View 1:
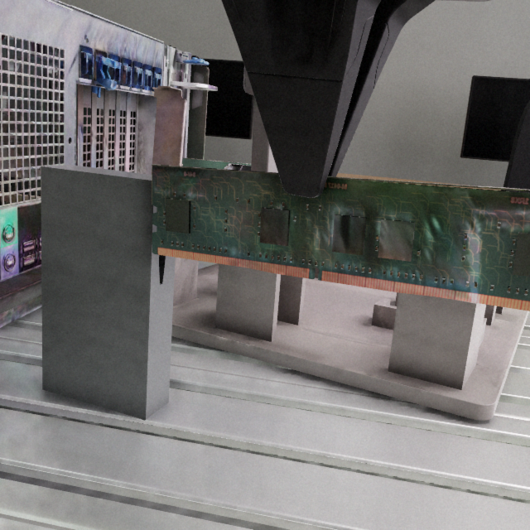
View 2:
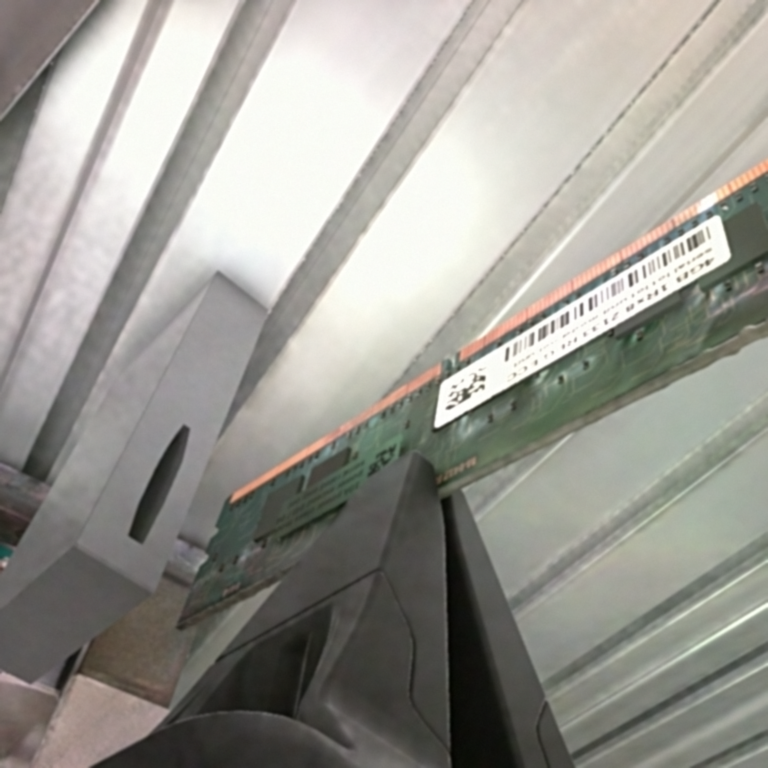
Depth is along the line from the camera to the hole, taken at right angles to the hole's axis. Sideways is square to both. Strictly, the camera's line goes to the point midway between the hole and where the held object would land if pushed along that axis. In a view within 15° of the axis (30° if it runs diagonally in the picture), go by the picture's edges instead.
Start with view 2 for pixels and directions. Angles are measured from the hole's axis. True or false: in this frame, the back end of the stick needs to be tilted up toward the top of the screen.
True

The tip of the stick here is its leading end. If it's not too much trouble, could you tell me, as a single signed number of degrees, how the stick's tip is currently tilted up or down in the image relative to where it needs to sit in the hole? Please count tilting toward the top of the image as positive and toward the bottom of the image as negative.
+4°

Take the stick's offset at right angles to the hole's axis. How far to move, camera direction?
8 mm away from the camera.

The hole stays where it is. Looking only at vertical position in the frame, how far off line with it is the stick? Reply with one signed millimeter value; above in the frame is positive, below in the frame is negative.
-18 mm

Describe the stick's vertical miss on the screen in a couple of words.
Too far down

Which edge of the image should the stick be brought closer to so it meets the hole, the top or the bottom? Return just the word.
top
